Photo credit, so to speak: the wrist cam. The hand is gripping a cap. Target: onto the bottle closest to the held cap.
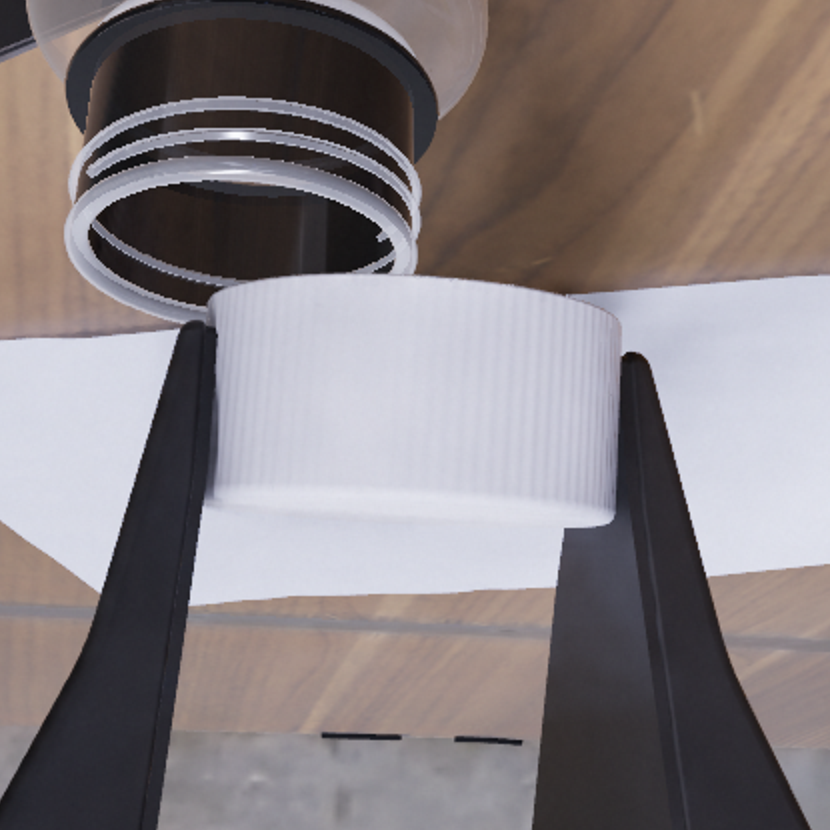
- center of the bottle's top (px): (242,263)
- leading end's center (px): (409,309)
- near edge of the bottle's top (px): (237,170)
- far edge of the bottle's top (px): (246,337)
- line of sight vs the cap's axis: 79 deg
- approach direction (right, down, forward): [-0.02, -0.88, 0.47]
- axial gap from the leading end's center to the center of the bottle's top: 7.1 mm
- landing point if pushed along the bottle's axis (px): (410,240)
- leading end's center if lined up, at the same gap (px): (237,331)
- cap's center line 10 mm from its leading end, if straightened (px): (407,413)
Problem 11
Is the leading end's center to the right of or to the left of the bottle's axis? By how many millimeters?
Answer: 15.4 mm right
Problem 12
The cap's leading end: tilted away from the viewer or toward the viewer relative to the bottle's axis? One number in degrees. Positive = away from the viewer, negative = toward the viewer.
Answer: -16
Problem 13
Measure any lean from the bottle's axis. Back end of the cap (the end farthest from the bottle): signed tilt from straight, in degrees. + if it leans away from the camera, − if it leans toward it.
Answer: 16°
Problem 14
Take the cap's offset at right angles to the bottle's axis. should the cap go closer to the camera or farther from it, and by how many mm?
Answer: farther from the camera, 6.0 mm
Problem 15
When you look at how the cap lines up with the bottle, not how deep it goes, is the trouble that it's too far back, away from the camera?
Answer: No
